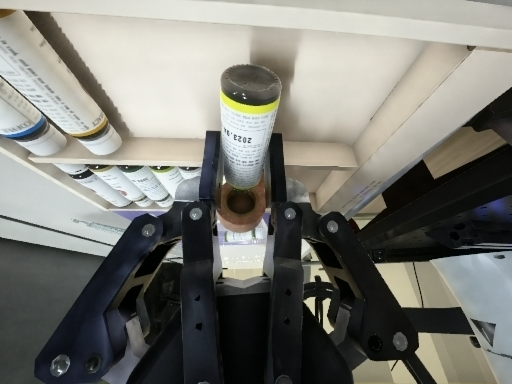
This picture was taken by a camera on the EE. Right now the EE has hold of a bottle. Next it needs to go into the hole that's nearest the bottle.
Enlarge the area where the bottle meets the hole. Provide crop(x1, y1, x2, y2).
crop(160, 30, 390, 260)
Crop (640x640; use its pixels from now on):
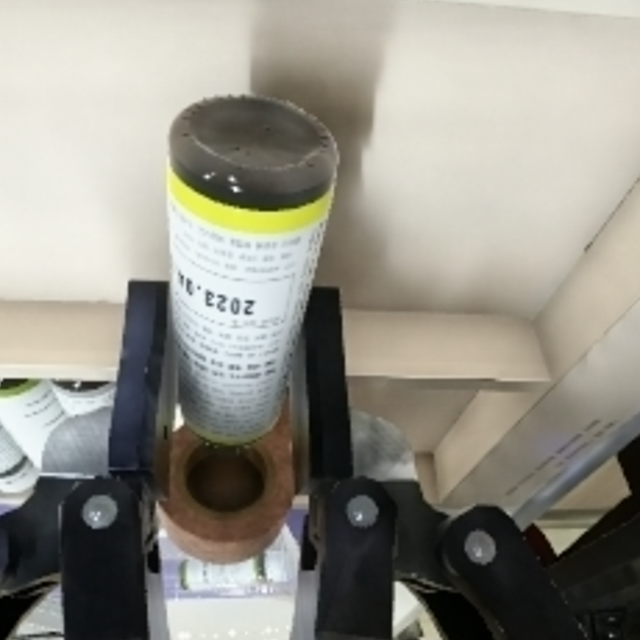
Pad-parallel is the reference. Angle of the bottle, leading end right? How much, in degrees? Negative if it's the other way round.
-2
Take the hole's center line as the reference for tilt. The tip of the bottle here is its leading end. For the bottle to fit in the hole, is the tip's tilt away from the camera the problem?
No
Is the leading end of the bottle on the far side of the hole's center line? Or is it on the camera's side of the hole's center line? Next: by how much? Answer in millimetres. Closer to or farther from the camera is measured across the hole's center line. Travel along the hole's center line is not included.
4 mm to the camera's side
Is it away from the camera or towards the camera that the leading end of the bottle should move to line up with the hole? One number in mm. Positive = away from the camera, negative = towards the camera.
4
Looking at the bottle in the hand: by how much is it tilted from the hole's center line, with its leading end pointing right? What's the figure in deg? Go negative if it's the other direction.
-1
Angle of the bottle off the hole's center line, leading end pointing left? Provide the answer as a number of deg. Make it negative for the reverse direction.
1
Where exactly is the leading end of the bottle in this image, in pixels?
[227, 428]
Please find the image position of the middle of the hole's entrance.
[226, 473]
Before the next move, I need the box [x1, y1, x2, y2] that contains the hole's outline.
[183, 437, 267, 512]
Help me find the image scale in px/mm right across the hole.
3.2
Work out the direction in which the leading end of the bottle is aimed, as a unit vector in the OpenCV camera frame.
[-0.12, 0.52, 0.84]
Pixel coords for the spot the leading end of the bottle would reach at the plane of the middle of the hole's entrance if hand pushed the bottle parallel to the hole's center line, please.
[223, 484]
